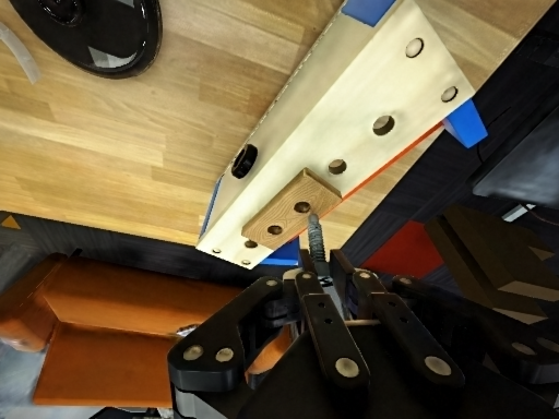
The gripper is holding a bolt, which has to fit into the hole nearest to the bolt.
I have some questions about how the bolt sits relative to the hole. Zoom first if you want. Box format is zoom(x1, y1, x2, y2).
zoom(270, 190, 380, 300)
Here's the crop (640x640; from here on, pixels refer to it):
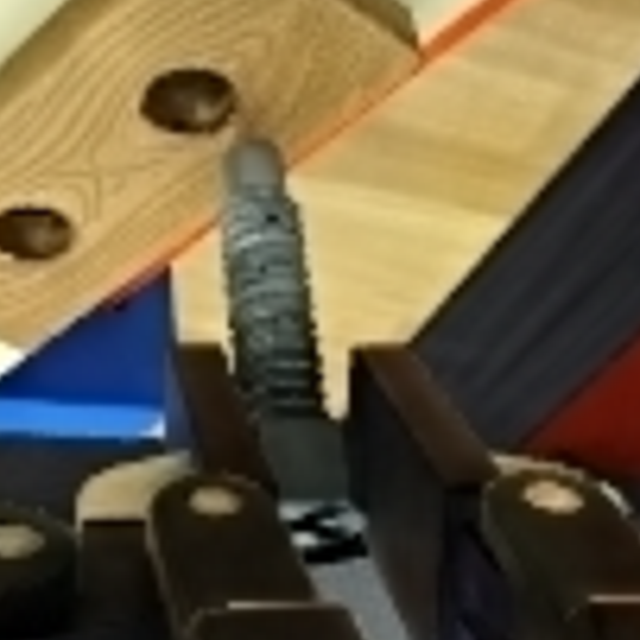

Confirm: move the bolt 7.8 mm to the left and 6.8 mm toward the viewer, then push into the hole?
Not yet. Swing the bolt's rear end 11° toward the viewer, pivoting on its leading end. Then make that move, and guide it straight in.

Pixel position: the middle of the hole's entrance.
(189, 103)

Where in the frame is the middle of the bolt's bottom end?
(251, 155)

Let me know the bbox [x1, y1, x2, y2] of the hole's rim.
[142, 69, 236, 136]

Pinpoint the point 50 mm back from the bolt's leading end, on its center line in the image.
(294, 507)

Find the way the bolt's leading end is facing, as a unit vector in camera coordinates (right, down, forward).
[-0.02, -0.82, 0.57]

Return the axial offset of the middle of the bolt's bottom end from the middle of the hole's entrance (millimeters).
4.7 mm

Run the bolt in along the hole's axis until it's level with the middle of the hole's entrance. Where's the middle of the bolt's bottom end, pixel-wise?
(248, 131)

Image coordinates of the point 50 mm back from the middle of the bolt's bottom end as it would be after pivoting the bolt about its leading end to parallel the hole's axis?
(295, 473)

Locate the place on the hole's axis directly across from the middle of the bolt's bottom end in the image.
(191, 127)

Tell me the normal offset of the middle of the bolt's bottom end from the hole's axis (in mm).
10.3 mm
